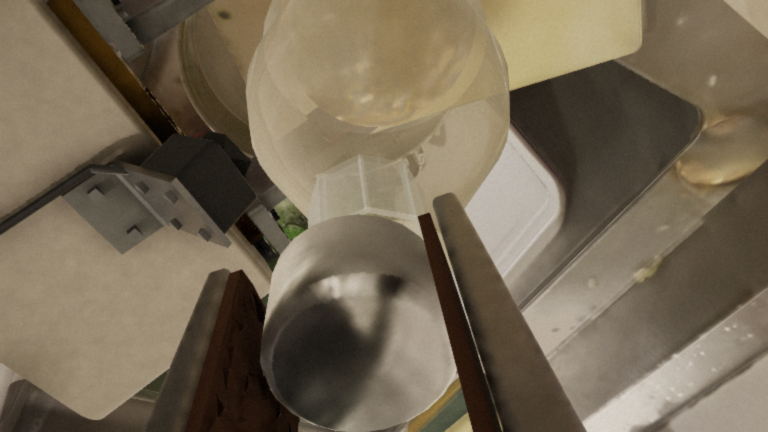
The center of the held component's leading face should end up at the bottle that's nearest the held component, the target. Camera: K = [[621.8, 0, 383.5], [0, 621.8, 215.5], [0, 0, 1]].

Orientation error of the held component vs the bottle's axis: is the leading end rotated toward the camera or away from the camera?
Away
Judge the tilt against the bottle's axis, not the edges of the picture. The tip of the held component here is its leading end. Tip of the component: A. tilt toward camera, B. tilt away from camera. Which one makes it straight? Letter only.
A
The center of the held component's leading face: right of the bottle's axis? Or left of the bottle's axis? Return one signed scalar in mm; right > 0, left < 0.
-3.5
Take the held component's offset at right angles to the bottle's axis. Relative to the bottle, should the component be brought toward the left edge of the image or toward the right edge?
It should be brought toward the right edge.
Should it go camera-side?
No.
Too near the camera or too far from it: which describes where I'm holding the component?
Too near the camera.
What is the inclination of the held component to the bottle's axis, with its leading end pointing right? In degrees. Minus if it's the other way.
1
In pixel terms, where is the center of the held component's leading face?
(357, 290)
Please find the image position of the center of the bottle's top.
(372, 256)
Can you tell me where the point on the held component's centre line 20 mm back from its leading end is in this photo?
(361, 366)
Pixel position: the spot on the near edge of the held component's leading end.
(348, 214)
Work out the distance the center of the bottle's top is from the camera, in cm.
11.9 cm
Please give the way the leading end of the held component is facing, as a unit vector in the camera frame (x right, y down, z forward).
[-0.07, -0.45, 0.89]
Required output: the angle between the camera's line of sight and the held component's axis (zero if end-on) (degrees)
33 deg
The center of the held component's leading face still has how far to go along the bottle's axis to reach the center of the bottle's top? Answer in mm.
10.8 mm
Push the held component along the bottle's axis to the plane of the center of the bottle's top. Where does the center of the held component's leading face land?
(353, 247)
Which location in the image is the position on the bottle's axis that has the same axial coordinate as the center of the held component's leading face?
(378, 299)
